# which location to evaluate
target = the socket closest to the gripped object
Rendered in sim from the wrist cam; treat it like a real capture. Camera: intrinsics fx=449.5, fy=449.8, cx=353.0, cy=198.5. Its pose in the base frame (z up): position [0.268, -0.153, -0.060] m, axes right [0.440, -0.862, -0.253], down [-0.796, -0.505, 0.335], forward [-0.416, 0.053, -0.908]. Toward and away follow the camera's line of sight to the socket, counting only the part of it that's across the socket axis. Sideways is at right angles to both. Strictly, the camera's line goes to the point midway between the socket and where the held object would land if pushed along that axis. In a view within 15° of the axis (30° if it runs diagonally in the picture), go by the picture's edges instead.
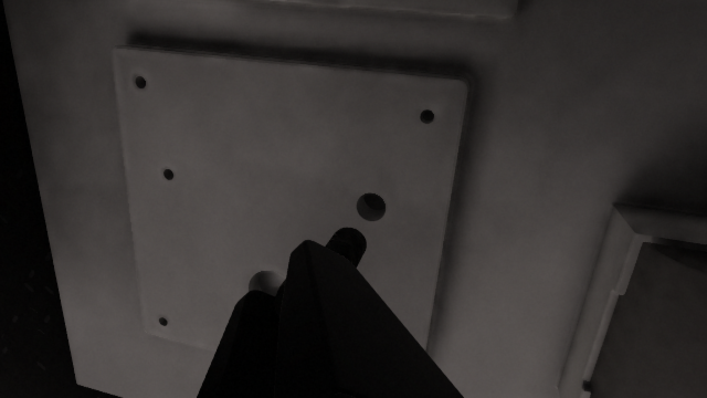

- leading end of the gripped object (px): (349, 242)
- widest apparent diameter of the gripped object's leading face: 35 px
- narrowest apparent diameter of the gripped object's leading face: 31 px
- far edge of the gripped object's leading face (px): (341, 255)
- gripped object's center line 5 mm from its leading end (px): (343, 251)
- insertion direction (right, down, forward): [0.25, -0.34, 0.91]
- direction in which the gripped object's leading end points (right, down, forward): [0.25, -0.33, 0.91]
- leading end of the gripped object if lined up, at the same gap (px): (340, 256)
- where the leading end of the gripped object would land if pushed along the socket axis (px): (378, 195)
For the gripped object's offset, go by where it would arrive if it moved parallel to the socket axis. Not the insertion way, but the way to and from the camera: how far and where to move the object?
4.4 mm farther from the camera
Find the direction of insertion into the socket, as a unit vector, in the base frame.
[0.00, 0.00, -1.00]
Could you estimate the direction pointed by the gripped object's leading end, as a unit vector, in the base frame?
[-0.01, 0.00, -1.00]
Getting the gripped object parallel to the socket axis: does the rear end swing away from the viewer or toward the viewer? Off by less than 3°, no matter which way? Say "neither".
neither
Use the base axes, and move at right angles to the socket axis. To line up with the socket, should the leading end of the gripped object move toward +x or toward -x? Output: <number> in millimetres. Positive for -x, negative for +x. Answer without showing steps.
+4.4
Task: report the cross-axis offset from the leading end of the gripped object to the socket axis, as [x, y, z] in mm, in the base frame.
[-4.4, 0.2, 0.0]
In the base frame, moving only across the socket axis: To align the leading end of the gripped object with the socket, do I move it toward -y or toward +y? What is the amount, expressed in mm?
+y, 0.2 mm
